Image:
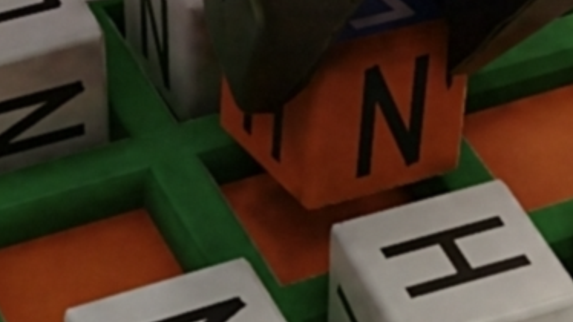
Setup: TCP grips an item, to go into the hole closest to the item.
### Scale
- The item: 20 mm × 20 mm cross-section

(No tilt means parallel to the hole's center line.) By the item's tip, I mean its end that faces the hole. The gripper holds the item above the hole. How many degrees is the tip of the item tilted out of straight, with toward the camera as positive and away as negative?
+9°
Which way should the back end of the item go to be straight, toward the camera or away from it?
Toward the camera, by 9°.
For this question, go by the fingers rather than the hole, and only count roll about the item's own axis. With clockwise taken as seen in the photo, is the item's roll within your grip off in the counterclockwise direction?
Yes
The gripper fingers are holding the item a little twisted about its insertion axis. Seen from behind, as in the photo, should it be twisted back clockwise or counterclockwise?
Clockwise
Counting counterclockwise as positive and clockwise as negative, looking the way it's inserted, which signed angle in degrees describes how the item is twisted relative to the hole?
6°
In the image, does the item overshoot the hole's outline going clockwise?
No.
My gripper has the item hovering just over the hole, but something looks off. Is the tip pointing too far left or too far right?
Too far left.
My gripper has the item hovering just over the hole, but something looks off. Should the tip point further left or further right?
Further right.
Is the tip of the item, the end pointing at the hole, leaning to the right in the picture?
No
